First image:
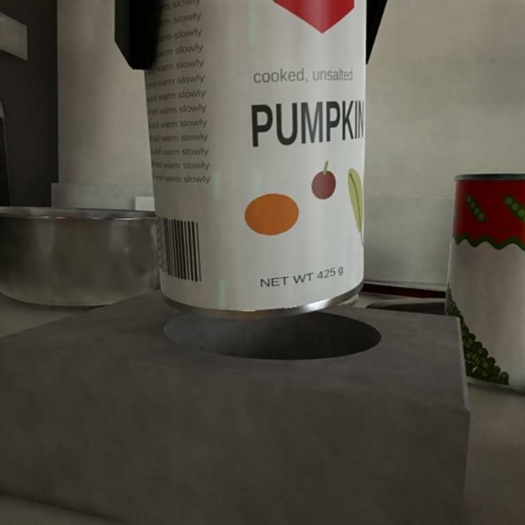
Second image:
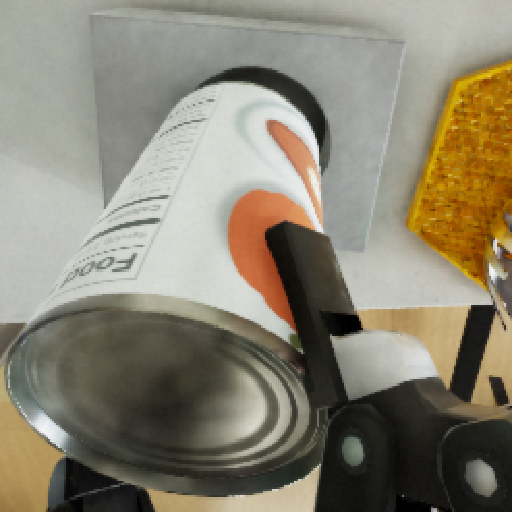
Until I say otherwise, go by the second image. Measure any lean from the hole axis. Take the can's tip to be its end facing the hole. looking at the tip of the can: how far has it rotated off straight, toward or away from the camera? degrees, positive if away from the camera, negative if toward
-8.3°
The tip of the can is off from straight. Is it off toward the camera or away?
toward
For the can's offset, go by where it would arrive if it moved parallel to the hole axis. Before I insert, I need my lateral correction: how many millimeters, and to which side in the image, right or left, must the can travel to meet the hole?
4.8 mm, right
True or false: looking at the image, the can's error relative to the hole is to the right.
False
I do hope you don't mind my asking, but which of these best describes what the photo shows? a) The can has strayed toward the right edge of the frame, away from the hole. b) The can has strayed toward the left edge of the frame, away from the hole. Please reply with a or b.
b
